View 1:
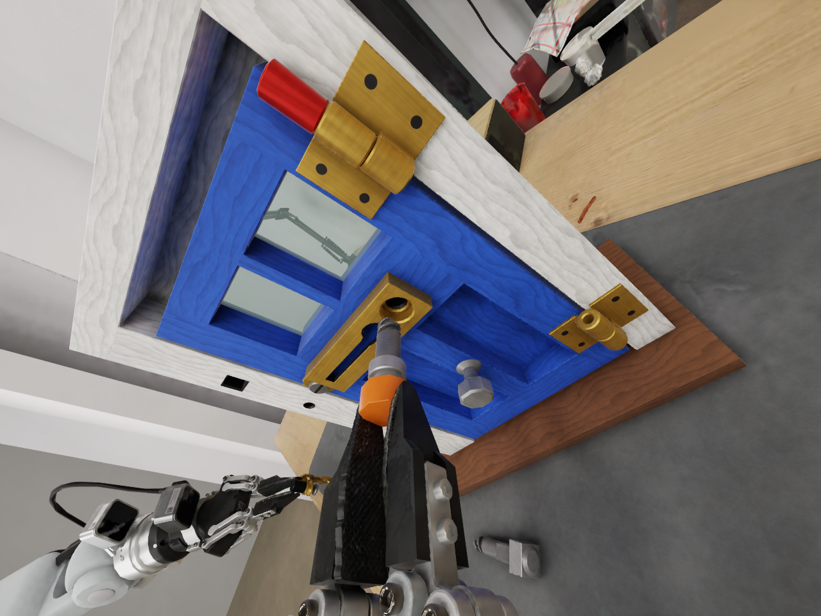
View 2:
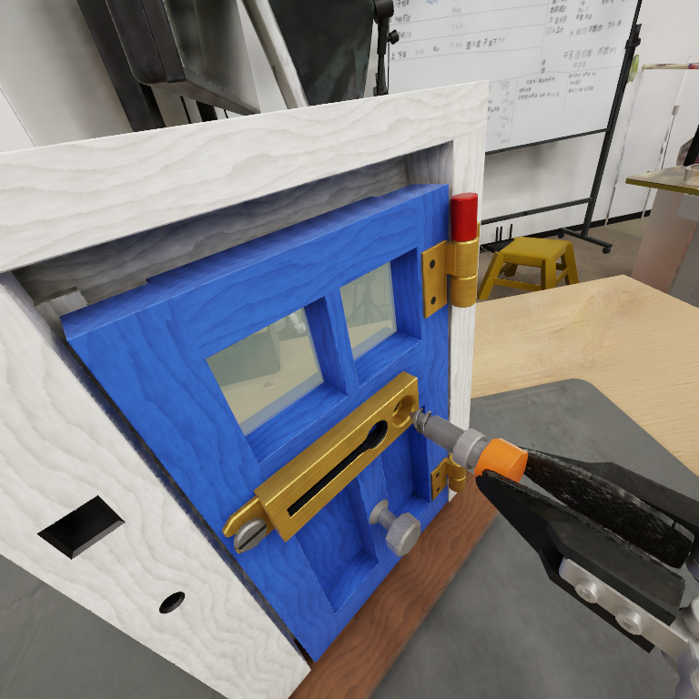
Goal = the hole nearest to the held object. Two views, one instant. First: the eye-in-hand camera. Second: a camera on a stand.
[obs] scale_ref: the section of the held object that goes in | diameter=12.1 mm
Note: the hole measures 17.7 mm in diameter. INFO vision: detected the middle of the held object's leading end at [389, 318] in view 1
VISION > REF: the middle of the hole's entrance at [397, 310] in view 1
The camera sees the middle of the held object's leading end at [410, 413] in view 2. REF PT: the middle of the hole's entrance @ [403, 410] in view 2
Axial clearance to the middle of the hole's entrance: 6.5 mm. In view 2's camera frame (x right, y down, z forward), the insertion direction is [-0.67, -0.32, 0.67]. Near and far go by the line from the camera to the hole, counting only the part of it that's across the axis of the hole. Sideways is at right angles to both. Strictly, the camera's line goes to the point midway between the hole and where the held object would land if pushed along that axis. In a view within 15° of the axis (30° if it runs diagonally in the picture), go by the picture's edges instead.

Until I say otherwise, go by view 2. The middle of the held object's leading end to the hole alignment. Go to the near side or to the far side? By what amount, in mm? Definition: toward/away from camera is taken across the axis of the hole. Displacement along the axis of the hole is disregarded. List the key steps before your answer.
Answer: View 2: leading end at [410, 413], hole at [403, 410]
View 1: leading end at [389, 318], hole at [397, 310]
Let g be the gap along the axis, d the offset away from view 2's camera, and s the offset downward in view 2
s ≈ -0.6 mm
In view 2 it looks 3.6 mm out along the axis: 0.88 g + 0.48 d = 3.6
In view 1 it looks -4.3 mm across the axis (right is positive): 1.0 d - 0.06 s = -4.3
Solving: g = 6.5 mm, d = -4.3 mm
Final answer: 4.3 mm to the far side
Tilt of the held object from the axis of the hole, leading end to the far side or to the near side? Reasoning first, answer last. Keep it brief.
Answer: Leading end at [410, 413]
50 mm back along its center line: [502, 468]
If it were straight, that would be at [505, 467]
The difference has a component of 1.6 px to the near side
At about 0.58 px/mm, that's 1.6 / 0.58 = 2.8 mm
Its back end leans asin(2.8 / 50) = 3° that way, so its leading end points to the far side
Final answer: far side
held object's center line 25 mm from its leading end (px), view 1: [388, 355]
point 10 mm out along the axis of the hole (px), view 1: [398, 323]
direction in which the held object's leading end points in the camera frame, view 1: [-0.02, -0.68, 0.74]
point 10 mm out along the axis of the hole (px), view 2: [418, 419]
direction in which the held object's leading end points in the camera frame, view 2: [-0.63, -0.31, 0.71]
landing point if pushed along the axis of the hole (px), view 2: [400, 408]
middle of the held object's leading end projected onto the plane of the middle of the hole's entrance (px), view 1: [389, 309]
